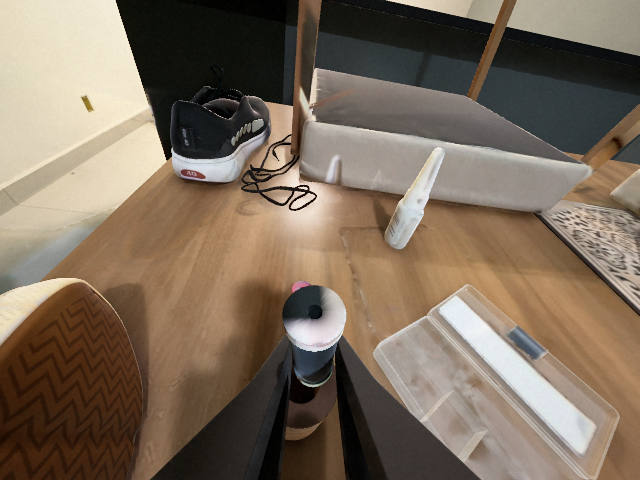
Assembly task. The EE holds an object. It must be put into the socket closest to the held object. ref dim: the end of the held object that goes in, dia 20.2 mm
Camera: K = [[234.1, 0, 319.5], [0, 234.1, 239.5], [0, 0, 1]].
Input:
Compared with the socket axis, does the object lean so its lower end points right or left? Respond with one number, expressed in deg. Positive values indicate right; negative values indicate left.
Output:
5
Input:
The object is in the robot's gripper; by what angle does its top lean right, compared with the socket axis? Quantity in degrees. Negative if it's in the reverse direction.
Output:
-5
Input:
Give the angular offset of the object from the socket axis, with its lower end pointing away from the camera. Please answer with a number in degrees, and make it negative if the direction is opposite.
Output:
6
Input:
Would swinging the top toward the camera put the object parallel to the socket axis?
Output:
No
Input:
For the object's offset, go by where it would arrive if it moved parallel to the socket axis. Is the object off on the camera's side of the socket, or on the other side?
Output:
the other side
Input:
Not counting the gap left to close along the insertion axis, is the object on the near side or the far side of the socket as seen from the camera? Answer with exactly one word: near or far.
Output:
far
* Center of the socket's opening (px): x=301, y=380
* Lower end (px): x=313, y=364
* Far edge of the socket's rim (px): x=308, y=360
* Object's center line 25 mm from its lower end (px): x=313, y=349
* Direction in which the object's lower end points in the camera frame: [-0.03, 0.67, 0.74]
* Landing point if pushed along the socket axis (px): x=309, y=374
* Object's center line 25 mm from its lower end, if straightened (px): x=320, y=345
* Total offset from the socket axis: 6 mm
